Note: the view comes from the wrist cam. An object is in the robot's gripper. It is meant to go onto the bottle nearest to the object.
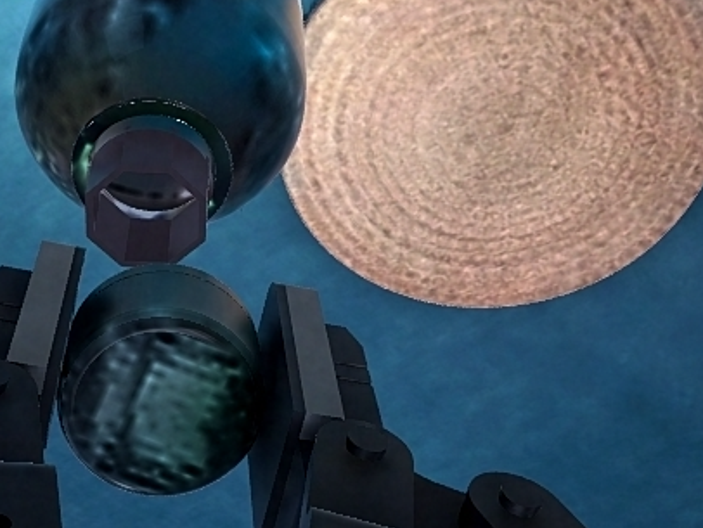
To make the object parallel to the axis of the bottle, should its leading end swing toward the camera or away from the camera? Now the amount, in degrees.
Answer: 13.1° toward
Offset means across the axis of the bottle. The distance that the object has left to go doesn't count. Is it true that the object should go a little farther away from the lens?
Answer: Yes
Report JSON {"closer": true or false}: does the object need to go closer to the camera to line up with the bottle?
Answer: {"closer": false}
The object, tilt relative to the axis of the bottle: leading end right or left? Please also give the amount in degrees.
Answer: 1.0° left
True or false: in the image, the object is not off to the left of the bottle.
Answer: True
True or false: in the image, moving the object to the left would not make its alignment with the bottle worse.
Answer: True
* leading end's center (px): [162, 351]
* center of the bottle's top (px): [146, 218]
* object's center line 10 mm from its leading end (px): [161, 381]
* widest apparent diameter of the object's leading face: 192 px
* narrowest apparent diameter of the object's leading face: 174 px
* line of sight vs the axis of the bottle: 33.1°
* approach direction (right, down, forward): [0.01, -0.49, 0.87]
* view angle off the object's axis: 25.9°
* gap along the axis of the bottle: 45 mm
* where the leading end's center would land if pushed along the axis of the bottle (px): [176, 194]
